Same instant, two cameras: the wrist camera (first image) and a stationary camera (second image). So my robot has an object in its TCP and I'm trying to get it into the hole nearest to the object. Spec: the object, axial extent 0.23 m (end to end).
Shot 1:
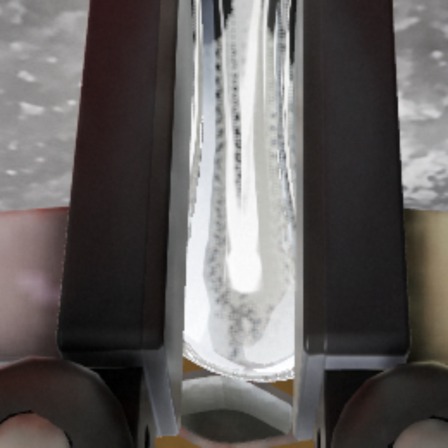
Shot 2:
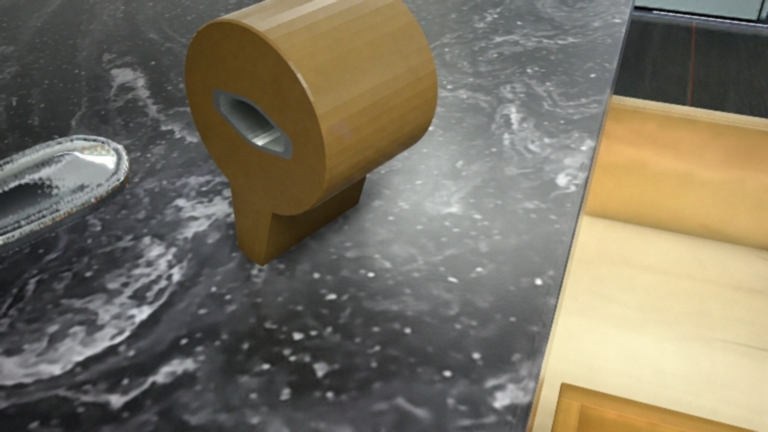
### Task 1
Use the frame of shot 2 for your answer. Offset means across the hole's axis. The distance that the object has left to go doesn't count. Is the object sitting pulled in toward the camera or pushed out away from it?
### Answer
Pushed out away from the camera, 1.0 mm.
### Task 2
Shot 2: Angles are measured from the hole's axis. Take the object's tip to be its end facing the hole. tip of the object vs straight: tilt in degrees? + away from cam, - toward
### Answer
-2°
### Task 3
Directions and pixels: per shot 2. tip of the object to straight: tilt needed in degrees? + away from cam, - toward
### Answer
+2°
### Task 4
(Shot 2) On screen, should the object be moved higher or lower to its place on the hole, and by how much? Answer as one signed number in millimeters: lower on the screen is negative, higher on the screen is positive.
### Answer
-6.1 mm
